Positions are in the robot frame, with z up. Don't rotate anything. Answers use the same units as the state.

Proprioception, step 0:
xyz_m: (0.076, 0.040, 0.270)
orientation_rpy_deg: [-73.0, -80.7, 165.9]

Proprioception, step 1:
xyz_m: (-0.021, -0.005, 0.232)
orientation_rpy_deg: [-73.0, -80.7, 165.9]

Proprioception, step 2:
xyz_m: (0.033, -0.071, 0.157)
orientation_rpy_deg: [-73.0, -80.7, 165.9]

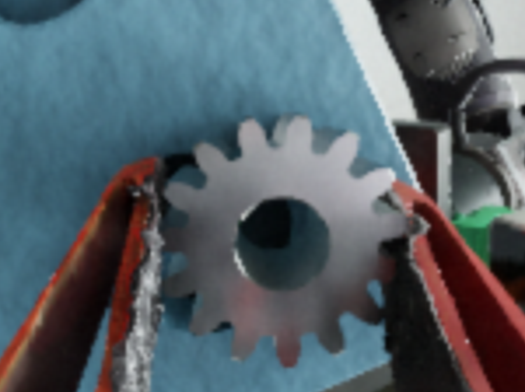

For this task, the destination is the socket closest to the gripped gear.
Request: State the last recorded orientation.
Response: [-73.0, -80.7, 165.9]
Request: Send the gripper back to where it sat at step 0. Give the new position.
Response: (0.076, 0.040, 0.270)
